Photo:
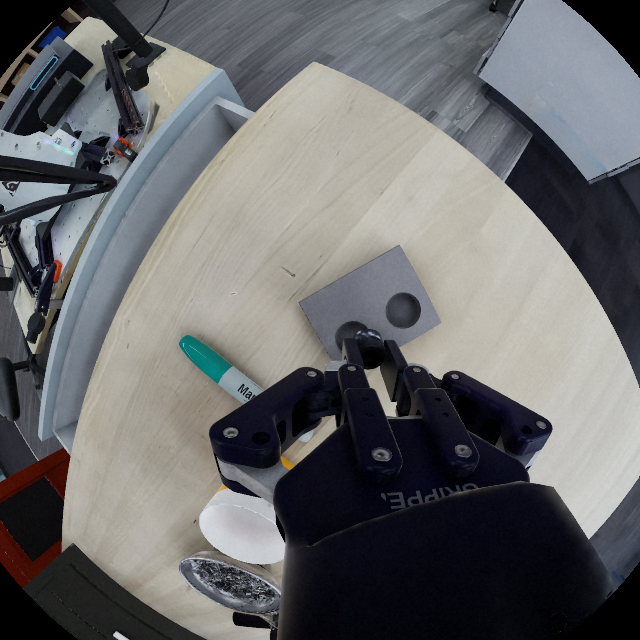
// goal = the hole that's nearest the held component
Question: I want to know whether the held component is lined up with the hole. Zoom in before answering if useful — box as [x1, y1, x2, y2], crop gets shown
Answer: [320, 290, 420, 390]
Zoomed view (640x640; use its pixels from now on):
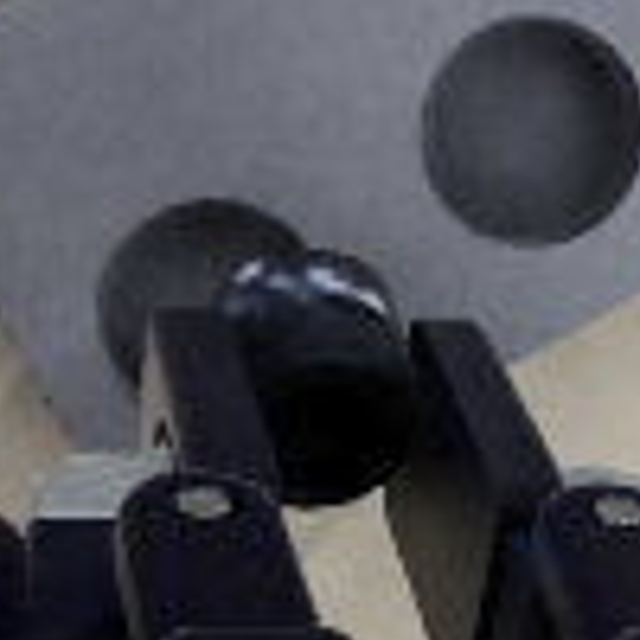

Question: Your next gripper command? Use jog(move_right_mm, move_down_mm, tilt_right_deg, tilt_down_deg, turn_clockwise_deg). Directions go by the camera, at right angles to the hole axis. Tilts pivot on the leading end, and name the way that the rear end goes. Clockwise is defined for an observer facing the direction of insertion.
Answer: jog(-8.6, 1.0, -3, -27, 0)

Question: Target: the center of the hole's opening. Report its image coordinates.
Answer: [211, 316]

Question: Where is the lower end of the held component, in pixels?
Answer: [300, 331]

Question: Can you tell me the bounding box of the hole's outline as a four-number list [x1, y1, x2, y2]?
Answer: [94, 199, 327, 429]

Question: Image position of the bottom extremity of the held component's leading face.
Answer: [292, 410]

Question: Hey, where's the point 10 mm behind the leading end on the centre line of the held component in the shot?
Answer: [311, 392]

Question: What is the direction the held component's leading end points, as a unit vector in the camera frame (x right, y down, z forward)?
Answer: [0.03, -0.53, 0.85]

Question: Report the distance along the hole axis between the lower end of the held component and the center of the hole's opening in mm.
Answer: Unclear when looking along the axis: probably 13 to 34 mm. A look from the side would help.

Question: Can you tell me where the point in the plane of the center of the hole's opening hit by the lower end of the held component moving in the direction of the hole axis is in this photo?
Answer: [288, 307]

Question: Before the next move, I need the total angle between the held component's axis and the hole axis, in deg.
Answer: 28
